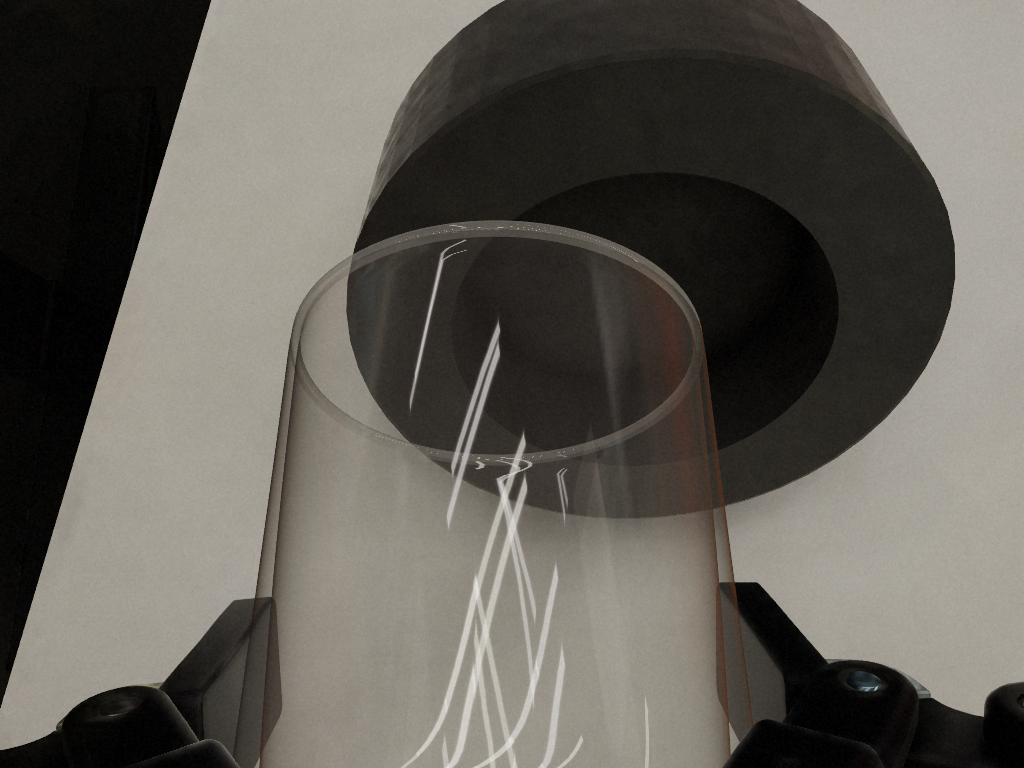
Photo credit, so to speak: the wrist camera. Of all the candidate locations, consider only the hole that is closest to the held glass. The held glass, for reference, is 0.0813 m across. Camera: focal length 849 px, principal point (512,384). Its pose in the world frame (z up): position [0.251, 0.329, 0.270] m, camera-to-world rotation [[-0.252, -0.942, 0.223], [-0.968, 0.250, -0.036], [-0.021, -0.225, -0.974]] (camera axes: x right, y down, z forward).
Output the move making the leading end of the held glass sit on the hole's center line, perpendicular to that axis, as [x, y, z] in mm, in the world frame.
[-13.6, -28.5, -8.1]
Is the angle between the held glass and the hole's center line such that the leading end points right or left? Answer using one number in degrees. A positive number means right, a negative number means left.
-1
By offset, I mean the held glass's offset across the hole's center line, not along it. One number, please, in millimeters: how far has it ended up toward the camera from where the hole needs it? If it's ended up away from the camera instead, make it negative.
+12 mm
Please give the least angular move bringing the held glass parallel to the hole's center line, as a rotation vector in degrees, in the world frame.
[2, 13, -2]
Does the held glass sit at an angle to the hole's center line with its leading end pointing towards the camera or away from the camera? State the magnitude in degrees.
13 degrees towards
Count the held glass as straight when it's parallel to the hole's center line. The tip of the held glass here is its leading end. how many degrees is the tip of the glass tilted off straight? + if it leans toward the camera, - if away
+13°
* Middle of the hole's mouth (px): (640,341)
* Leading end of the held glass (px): (497,360)
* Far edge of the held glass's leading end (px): (512,455)
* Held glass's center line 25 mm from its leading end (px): (497,471)
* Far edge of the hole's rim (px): (635,465)
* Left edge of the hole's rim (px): (452,348)
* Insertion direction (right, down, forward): [0.03, -0.69, 0.72]
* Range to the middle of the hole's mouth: 19.3 cm
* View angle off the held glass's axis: 55 degrees
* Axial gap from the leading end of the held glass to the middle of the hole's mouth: 18 mm
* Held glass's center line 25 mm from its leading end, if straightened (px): (491,453)
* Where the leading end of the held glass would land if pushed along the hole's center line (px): (501,305)
